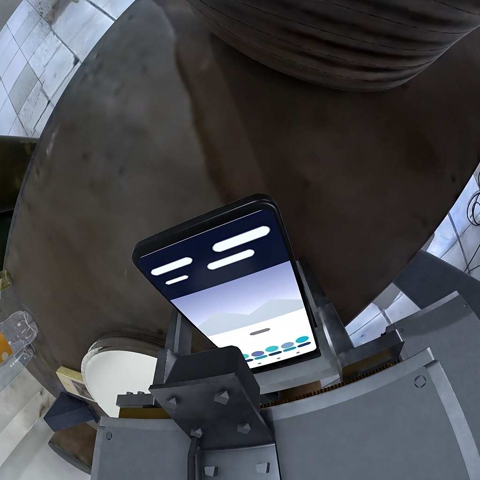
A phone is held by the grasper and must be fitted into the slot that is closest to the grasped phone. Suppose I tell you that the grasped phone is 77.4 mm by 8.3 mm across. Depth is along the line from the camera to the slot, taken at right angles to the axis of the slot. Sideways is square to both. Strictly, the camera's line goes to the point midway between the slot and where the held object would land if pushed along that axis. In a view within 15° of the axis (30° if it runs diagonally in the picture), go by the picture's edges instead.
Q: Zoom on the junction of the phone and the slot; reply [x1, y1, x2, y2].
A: [120, 150, 370, 400]
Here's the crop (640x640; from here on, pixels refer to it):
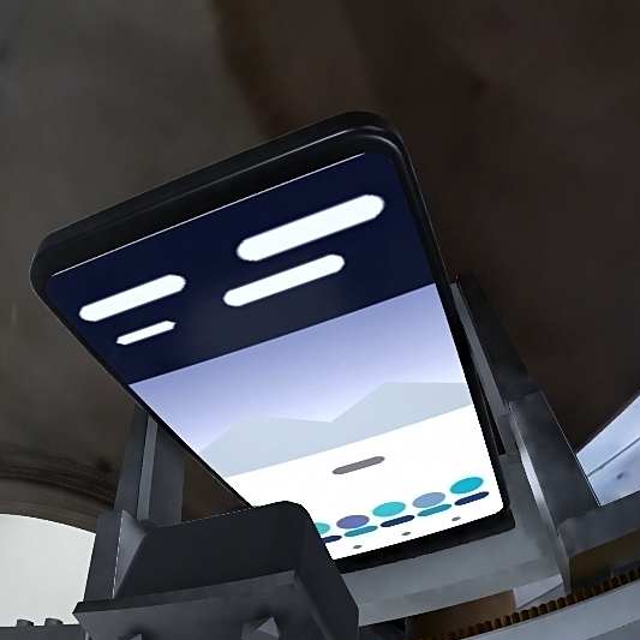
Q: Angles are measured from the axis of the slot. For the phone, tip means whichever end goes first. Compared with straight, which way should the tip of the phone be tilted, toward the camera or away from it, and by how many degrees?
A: Toward the camera, 3°
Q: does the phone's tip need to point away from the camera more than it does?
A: no
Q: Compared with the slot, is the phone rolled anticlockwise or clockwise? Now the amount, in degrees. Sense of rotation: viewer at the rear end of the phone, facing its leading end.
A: 2° anticlockwise
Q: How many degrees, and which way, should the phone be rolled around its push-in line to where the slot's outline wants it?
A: 2° clockwise.
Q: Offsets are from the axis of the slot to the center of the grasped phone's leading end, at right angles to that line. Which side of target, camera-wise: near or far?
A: Far.
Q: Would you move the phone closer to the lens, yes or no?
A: Yes
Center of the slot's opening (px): [412, 547]
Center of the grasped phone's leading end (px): [411, 534]
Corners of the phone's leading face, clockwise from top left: [323, 548], [496, 497], [502, 516], [326, 566]
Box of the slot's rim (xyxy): [314, 511, 514, 577]
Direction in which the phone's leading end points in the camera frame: [0.36, 0.72, 0.60]
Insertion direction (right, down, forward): [0.36, 0.75, 0.55]
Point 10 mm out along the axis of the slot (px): [405, 537]
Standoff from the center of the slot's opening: 2.6 mm
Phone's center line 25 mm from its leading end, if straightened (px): [394, 507]
